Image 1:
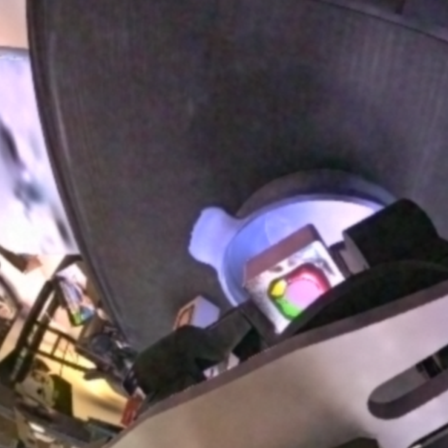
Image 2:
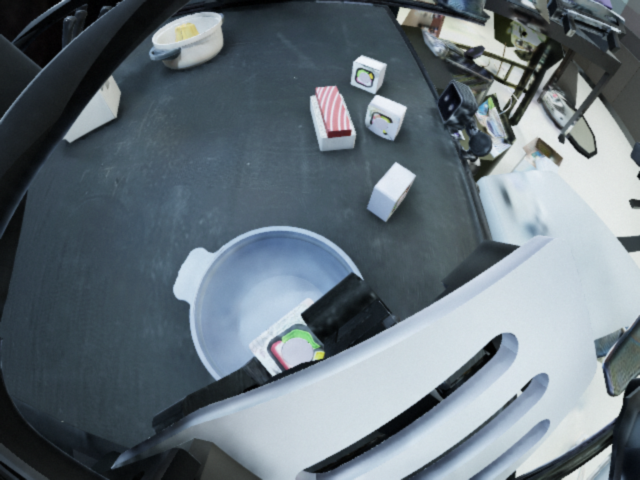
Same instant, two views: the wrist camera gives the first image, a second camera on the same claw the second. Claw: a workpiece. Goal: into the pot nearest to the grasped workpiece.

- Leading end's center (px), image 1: x=296, y=270
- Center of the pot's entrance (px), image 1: x=323, y=283
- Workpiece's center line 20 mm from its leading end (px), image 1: x=301, y=291
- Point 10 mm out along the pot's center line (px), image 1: x=323, y=297
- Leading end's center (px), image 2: x=303, y=341
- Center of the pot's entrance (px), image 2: x=277, y=311
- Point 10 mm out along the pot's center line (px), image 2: x=275, y=308
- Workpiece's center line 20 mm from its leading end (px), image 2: x=298, y=351
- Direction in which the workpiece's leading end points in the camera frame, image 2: [0.07, 0.08, 0.99]
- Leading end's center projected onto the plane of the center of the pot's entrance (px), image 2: x=303, y=342
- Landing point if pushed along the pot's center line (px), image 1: x=297, y=255

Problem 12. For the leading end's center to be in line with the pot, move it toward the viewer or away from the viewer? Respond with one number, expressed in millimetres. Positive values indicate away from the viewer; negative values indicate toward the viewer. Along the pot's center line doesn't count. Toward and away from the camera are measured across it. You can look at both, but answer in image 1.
22

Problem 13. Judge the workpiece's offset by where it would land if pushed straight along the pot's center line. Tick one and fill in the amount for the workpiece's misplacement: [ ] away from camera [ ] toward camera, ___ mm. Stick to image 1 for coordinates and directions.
Toward camera, 22 mm

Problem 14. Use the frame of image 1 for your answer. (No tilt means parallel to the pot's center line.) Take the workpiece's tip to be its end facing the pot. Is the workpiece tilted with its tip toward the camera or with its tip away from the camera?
It's tilted 18.2° with its tip away from the camera.

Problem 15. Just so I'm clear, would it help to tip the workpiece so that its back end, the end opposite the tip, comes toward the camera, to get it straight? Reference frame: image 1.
No

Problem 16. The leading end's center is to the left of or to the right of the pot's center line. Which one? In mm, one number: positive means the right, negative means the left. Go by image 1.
-14

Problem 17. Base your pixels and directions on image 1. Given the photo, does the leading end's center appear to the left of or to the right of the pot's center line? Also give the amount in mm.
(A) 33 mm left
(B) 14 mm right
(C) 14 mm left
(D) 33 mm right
C

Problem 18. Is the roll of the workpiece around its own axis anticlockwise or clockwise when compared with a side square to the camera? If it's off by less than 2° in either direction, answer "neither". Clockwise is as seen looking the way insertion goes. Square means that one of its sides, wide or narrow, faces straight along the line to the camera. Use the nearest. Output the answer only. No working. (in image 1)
Anticlockwise

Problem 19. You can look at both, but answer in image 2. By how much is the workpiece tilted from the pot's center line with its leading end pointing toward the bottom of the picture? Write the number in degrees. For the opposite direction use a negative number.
-19.1

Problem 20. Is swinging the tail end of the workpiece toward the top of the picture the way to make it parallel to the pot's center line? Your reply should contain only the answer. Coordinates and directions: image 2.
Yes
